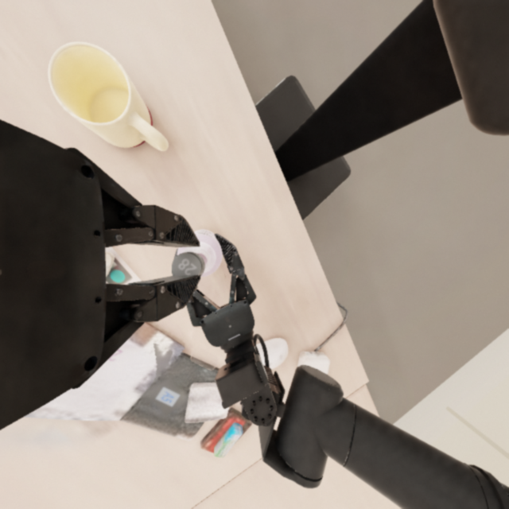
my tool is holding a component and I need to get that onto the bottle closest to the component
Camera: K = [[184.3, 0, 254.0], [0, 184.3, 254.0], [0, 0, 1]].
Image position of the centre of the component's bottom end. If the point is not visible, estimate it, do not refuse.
(190, 266)
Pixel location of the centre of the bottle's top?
(198, 262)
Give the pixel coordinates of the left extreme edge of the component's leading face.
(176, 266)
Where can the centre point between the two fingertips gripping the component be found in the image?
(189, 266)
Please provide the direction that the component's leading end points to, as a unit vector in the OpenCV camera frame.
[-0.10, 0.02, 0.99]
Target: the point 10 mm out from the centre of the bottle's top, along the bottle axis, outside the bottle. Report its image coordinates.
(197, 263)
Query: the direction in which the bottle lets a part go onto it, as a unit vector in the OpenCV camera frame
[-0.23, -0.18, 0.96]
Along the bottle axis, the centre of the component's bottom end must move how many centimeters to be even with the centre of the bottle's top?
Unclear when looking along the axis: probably 1.20 to 3.70 cm. A side view would help.
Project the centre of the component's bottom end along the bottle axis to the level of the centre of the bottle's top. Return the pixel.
(192, 261)
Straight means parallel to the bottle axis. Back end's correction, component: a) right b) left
a
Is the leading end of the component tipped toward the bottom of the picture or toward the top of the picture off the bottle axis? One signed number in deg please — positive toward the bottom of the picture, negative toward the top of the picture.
12
